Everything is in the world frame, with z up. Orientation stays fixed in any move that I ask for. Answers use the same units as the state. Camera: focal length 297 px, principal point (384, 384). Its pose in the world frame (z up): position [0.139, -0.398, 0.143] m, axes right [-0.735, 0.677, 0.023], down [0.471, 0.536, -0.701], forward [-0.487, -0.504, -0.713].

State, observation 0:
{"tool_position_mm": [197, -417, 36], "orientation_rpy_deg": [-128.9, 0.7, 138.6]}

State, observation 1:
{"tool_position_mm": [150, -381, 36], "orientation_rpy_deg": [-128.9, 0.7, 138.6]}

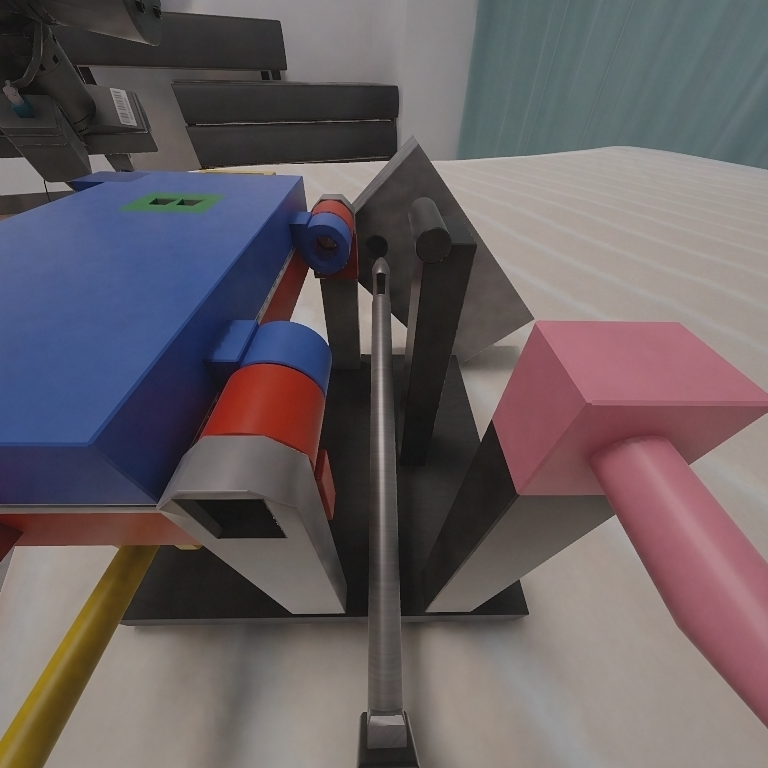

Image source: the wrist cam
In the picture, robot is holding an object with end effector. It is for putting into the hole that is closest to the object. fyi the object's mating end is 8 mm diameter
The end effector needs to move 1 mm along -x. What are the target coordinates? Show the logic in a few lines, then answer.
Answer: Now at [150, -381, 36]
Move by [-1, 0, 0]
x: 150 - 1 = 149
y: -381 + 0 = -381
z: 36 + 0 = 36
Answer: [149, -381, 36]

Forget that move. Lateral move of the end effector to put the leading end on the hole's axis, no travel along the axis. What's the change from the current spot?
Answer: [2, -2, -1]

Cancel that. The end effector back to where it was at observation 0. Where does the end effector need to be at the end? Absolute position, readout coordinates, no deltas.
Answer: [197, -417, 36]
